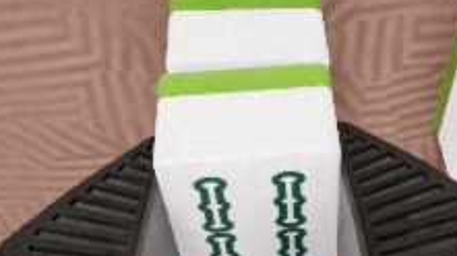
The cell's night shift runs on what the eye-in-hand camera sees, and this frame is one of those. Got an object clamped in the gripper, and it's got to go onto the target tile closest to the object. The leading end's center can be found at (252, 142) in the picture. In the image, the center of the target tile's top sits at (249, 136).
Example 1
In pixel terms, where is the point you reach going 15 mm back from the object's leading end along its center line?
(254, 192)
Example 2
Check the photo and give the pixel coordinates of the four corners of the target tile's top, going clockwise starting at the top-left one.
(164, 61), (331, 57), (316, 194), (184, 199)
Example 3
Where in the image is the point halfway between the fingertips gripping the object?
(254, 179)
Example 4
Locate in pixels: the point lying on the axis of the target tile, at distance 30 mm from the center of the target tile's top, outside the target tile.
(254, 240)
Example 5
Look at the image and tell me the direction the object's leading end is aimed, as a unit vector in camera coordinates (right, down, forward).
[-0.07, -0.77, 0.63]
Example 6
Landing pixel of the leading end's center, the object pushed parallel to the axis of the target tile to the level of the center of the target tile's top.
(251, 131)
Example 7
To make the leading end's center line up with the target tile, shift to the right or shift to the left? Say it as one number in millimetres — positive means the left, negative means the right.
0.5
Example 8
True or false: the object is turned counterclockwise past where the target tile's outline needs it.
True
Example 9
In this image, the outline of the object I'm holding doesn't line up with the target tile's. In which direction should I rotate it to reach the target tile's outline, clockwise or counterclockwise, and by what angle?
Clockwise, 3.9°.
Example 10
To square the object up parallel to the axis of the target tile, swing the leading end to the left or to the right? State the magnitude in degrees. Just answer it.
0.2° left
